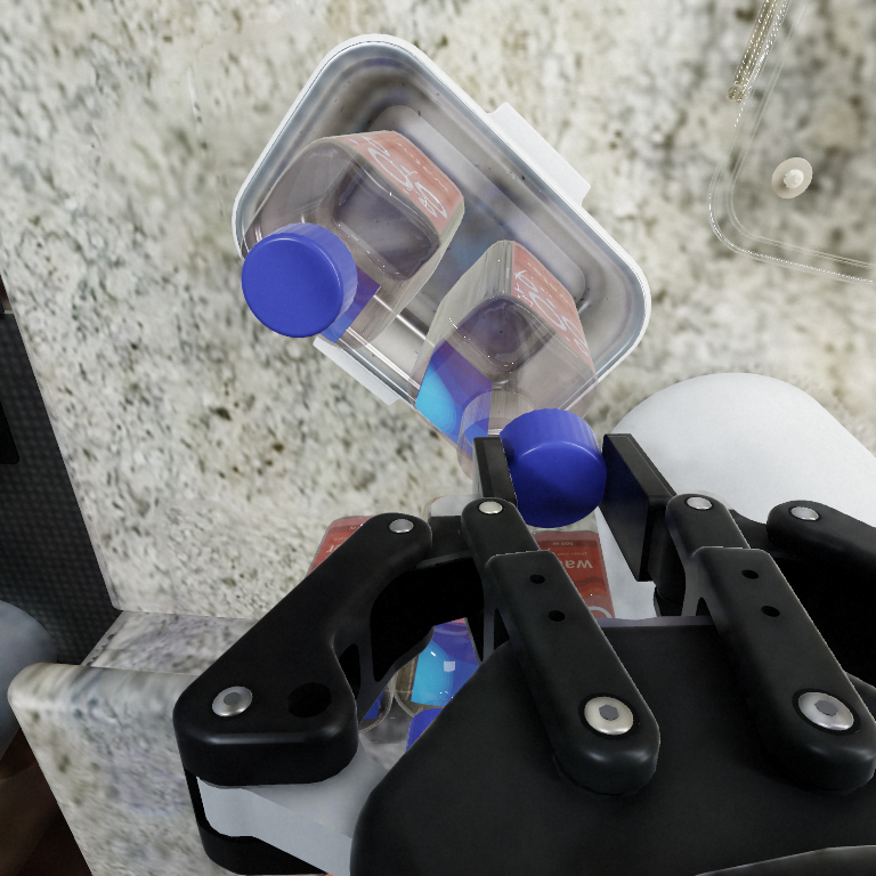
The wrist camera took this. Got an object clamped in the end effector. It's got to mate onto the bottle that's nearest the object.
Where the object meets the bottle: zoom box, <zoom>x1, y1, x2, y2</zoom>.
<zoom>360, 270, 670, 580</zoom>
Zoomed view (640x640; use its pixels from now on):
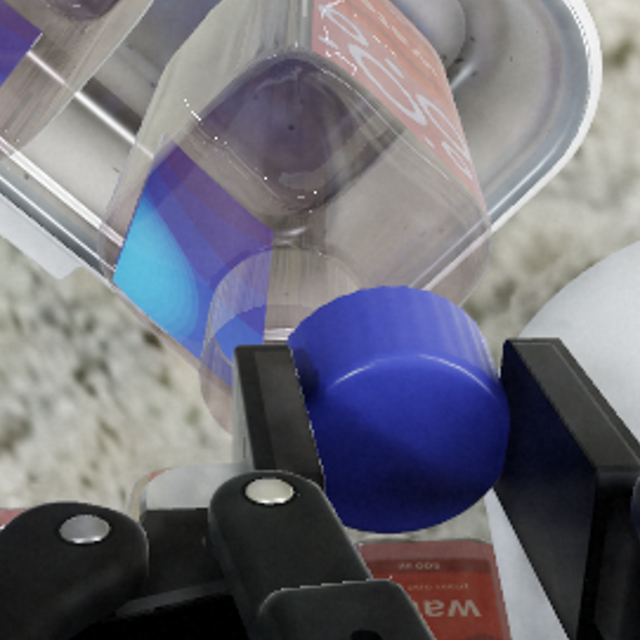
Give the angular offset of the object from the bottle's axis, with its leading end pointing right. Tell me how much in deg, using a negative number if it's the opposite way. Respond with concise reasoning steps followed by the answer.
Leading end at (380, 380)
10 mm back along its center line: (392, 422)
If it were straight, that would be at (383, 416)
The difference has a component of 9.0 px right
At about 7.52 px/mm, that's 9.0 / 7.52 = 1.2 mm
Its tail end leans asin(1.2 / 10) = 7° that way, so its leading end points left
Answer: -7
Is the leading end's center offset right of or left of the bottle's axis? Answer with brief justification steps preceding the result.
Leading end at (380, 380), bottle at (282, 379)
Gap along the axis ≈ 10.3 mm
Pushed straight on, it lands at (378, 347)
Its miss has a component of 95.7 px right
Scale that way ≈ 6.71 px/mm
Offset = 95.7 / 6.71 = 14.3 mm
Answer: right
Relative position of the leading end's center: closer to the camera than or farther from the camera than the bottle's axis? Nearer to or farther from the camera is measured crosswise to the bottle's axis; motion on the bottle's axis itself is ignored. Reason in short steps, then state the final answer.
Leading end at (380, 380), bottle at (282, 379)
Gap along the axis ≈ 10.3 mm
Pushed straight on, it lands at (378, 347)
Its miss has a component of 31.7 px closer to the camera
Scale that way ≈ 5.88 px/mm
Offset = 31.7 / 5.88 = 5.4 mm
Answer: closer
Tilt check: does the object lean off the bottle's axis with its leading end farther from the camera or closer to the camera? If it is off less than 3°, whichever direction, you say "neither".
closer
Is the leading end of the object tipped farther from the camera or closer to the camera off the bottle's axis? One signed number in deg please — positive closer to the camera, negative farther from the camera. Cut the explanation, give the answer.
6
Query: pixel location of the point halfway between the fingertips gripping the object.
(394, 410)
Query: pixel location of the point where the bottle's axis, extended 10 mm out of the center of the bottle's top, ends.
(280, 412)
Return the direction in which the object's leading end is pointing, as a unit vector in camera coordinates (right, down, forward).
[-0.01, -0.54, 0.84]
